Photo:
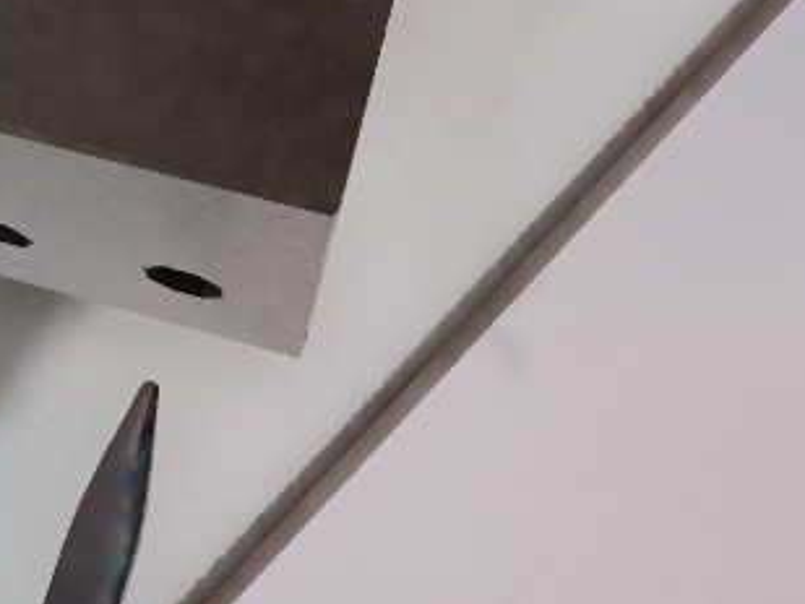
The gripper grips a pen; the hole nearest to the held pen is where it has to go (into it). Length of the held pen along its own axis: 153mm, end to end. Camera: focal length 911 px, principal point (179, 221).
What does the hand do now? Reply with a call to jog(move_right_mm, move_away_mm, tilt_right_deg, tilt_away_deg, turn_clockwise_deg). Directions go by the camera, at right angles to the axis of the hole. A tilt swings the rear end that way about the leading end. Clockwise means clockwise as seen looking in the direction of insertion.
jog(0.0, -3.5, 0, -2, 0)
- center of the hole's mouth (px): (183, 282)
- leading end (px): (152, 381)
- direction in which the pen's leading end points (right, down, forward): [0.29, -0.92, 0.27]
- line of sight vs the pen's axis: 84°

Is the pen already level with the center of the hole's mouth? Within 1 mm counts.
no
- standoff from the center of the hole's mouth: 10.3 mm
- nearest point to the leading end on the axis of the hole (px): (154, 376)
